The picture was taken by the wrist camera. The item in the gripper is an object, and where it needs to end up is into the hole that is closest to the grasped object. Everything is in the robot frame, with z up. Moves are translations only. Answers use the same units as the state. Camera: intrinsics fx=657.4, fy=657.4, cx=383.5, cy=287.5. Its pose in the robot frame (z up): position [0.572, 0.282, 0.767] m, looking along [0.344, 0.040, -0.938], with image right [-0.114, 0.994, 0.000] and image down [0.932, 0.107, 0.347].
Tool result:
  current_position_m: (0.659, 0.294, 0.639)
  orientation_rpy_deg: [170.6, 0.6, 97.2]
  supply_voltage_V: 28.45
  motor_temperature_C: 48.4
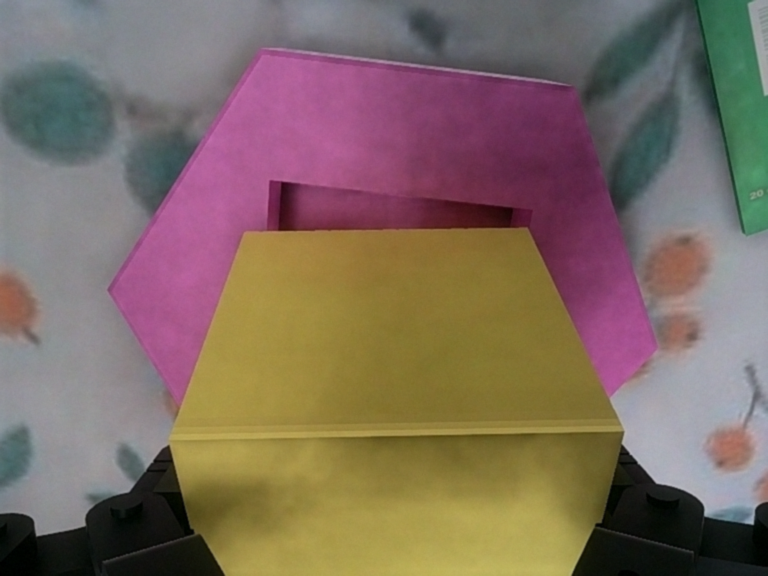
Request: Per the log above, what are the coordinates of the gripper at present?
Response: (0.659, 0.294, 0.639)
